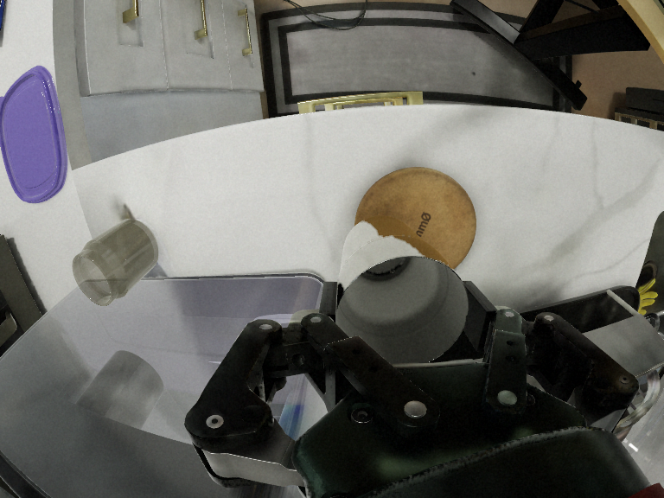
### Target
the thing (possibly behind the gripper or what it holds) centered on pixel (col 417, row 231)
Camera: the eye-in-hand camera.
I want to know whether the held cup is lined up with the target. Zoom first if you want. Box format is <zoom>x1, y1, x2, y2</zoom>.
<zoom>160, 30, 530, 400</zoom>
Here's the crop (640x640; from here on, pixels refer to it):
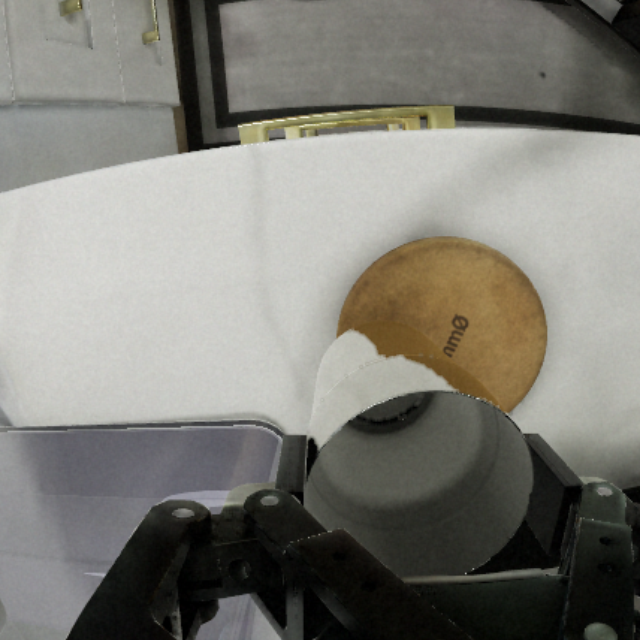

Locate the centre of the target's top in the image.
(445, 348)

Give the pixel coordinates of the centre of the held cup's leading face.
(379, 376)

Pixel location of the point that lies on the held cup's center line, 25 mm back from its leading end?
(387, 399)

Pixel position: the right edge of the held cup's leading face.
(430, 364)

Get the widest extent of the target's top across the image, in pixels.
212

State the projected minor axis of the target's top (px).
196

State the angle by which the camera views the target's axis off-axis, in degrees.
25

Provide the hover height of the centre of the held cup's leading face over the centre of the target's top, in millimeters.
10

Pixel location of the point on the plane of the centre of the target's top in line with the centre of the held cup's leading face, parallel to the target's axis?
(378, 367)

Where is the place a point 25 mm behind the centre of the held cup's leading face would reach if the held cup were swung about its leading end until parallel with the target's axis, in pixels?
(380, 404)

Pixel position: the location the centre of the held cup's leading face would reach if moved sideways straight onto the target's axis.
(448, 357)

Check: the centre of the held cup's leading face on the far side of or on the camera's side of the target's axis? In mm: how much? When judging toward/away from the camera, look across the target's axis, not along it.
3 mm to the far side

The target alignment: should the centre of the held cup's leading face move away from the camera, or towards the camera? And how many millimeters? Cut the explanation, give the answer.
3 mm towards

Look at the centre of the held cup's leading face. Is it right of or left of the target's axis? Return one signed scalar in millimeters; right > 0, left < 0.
-32

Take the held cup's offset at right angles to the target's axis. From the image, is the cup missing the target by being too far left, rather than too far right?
Yes

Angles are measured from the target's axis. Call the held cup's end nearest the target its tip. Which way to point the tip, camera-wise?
Toward the camera.

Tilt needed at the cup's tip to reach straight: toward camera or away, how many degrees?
Toward, 4°

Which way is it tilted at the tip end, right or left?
left

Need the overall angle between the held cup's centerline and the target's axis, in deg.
8
